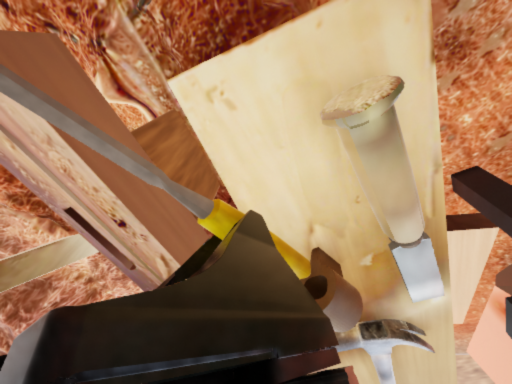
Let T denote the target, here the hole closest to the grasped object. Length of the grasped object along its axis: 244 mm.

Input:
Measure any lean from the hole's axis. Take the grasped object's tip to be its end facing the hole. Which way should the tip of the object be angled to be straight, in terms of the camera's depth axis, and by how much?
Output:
Toward the camera, 15°

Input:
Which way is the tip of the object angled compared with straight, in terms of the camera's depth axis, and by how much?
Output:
Away from the camera, 15°

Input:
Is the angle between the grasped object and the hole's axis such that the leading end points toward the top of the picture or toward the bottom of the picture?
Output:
Up

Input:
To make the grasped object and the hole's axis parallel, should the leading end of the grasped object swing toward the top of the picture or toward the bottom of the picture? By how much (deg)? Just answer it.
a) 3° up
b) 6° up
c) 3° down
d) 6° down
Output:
c

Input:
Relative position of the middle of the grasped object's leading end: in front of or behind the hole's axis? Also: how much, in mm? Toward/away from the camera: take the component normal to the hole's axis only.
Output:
9 mm behind

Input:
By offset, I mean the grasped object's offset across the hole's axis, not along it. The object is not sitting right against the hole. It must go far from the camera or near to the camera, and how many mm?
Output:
Near to the camera, by 9 mm.
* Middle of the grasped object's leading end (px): (302, 271)
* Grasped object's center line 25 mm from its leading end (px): (287, 261)
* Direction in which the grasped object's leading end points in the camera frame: [0.64, 0.53, 0.56]
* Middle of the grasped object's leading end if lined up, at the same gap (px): (305, 280)
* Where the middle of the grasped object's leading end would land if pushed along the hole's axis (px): (311, 277)
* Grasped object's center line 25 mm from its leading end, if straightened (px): (283, 256)
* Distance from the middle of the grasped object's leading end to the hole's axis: 11 mm
